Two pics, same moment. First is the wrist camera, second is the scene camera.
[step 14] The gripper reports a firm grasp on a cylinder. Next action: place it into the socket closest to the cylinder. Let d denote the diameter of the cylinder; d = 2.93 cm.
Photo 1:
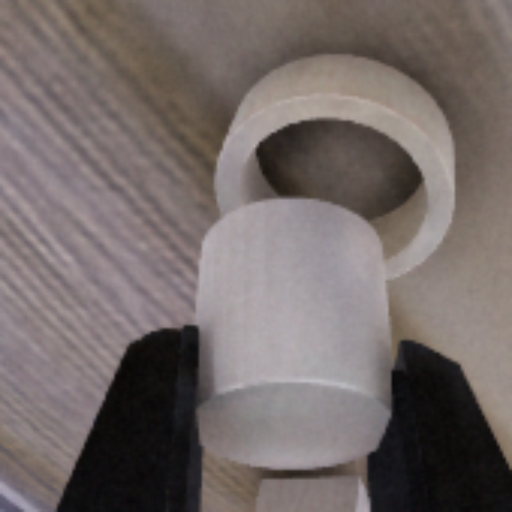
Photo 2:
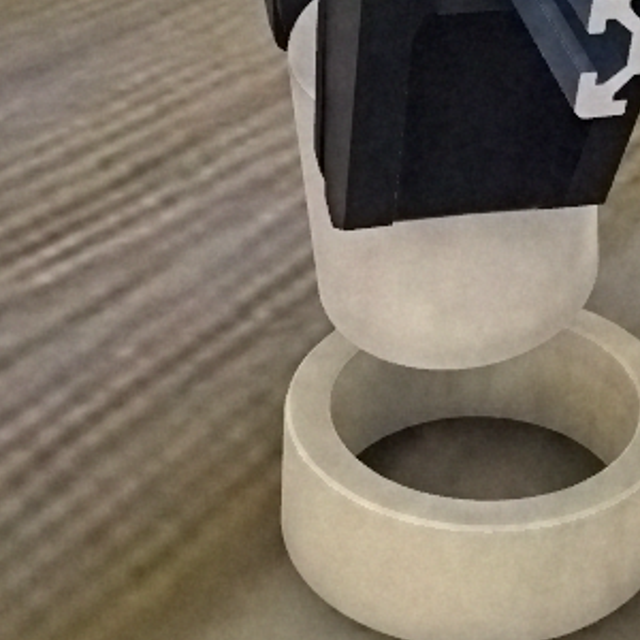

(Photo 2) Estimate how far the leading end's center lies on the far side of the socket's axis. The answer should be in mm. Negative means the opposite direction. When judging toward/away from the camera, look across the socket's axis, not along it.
3.8
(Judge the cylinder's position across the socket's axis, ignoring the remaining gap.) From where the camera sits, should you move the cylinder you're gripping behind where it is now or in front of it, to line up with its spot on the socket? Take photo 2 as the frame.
In front
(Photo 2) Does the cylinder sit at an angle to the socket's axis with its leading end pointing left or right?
right
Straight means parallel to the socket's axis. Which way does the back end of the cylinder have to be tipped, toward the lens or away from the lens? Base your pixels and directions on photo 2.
Away from the lens
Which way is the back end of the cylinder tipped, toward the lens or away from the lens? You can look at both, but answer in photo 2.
Toward the lens
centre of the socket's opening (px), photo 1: [332, 201]
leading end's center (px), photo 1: [291, 257]
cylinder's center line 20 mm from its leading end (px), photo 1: [292, 364]
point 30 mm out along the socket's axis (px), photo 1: [308, 327]
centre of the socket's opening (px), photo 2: [487, 395]
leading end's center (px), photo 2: [459, 266]
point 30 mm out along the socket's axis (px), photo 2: [505, 143]
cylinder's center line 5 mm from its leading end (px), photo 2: [456, 231]
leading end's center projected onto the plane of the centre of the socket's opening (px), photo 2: [452, 373]
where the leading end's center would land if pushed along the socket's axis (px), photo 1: [303, 207]
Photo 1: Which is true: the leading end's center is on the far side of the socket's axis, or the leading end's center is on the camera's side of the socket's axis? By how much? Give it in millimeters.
far side, 2.7 mm
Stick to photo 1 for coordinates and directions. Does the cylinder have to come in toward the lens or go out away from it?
in
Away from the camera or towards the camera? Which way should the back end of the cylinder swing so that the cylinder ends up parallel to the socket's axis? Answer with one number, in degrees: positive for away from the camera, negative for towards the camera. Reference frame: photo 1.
-9
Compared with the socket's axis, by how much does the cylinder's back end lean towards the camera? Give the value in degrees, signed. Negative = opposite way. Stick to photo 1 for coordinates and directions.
-9
